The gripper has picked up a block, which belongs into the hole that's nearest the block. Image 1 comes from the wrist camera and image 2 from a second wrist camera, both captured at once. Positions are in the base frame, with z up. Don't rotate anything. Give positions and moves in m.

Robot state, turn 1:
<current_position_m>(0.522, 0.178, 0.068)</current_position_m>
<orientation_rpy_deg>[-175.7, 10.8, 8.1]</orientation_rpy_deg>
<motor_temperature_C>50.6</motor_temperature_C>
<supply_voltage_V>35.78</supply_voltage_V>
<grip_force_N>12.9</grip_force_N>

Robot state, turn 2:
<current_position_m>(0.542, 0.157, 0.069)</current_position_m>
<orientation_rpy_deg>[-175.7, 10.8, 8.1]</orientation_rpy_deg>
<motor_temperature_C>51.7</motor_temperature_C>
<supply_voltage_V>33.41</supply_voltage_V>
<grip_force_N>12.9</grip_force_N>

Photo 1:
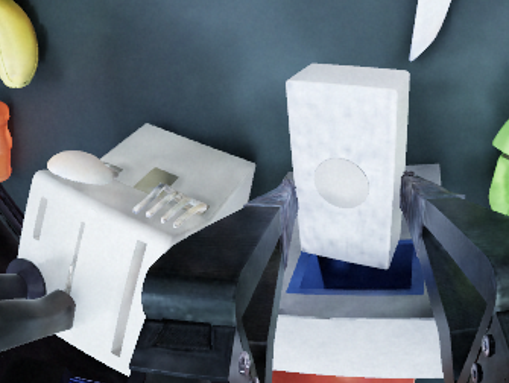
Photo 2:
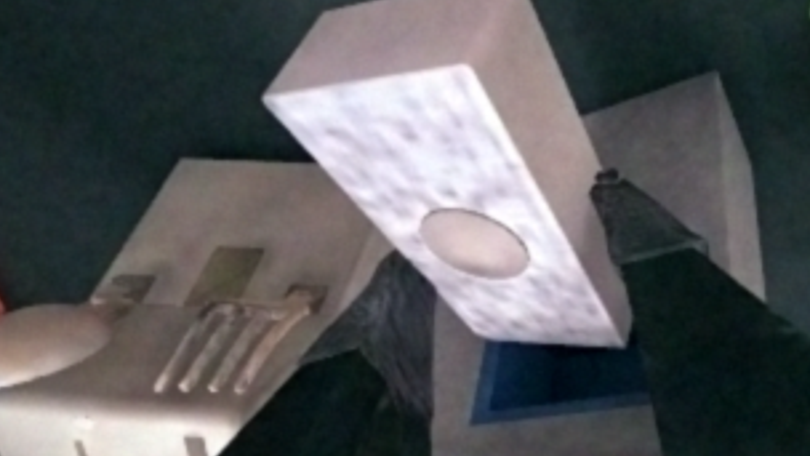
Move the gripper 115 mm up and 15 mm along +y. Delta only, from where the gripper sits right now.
(0.000, 0.015, 0.115)
